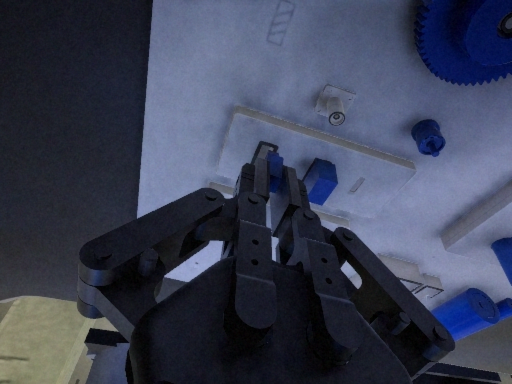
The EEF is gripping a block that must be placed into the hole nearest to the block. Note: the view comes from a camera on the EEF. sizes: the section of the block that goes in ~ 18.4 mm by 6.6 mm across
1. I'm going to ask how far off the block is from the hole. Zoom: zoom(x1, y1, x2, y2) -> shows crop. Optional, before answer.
zoom(220, 130, 330, 240)
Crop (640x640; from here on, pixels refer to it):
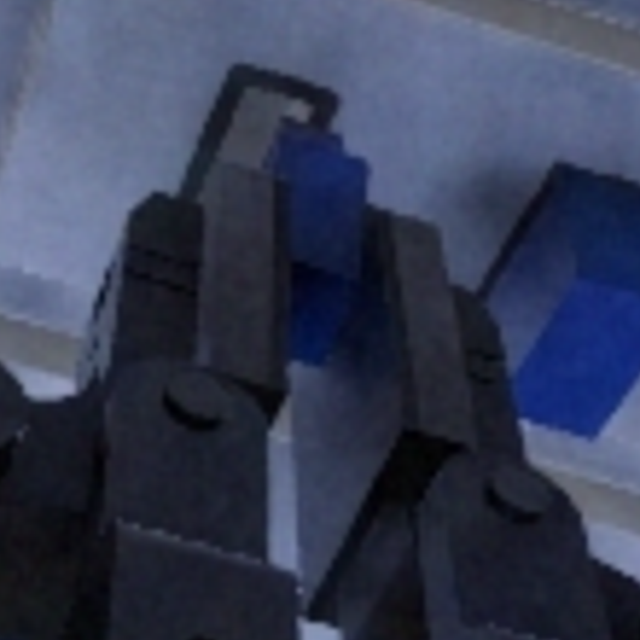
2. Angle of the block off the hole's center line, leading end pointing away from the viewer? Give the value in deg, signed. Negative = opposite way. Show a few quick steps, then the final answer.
If it were straight, the block would be seen about 41° from end-on
It's seen about 23° from end-on
Its tail end leans 41 - 23 = 18° toward the viewer, so its leading end points away from the viewer
Answer: 18
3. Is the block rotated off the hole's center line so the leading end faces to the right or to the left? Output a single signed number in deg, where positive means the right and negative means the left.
-5
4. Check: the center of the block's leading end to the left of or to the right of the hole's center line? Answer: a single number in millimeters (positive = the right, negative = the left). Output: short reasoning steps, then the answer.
Leading end at [281, 202], hole at [251, 163]
Gap along the axis ≈ 4.6 mm
Pushed straight in, it lands at [283, 173]
Its miss has a component of 33.8 px to the right
Scale that way ≈ 9.41 px/mm
Offset = 33.8 / 9.41 = 3.6 mm
Answer: 3.6
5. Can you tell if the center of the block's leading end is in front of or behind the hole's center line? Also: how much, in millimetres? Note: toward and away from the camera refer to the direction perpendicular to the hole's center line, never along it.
1.1 mm behind
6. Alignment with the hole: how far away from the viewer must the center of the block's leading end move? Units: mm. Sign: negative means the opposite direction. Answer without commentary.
-1.1
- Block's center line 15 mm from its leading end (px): [289, 261]
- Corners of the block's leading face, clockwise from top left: [281, 113], [341, 132], [281, 286], [223, 269]
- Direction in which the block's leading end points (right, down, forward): [-0.02, -0.46, 0.89]
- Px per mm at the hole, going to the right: 9.4
